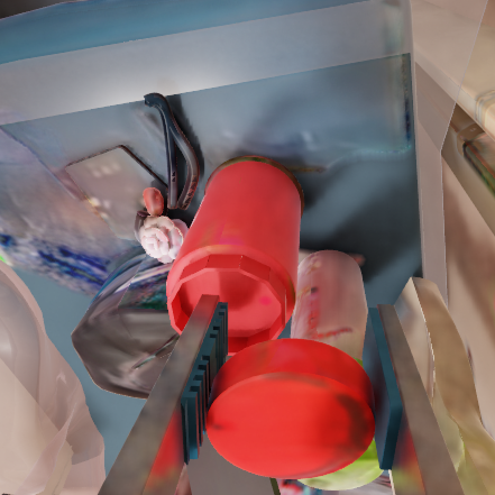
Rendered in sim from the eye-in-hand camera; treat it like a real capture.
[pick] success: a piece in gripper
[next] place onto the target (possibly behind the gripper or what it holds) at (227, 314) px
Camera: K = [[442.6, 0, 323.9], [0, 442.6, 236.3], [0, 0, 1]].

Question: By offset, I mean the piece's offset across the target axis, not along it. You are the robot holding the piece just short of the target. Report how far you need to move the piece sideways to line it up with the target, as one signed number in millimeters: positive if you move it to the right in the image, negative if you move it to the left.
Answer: -24 mm

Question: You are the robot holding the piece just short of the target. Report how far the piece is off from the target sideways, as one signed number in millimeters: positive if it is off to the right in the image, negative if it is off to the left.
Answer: +24 mm

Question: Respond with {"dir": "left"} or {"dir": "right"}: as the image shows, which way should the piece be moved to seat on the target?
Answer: {"dir": "left"}
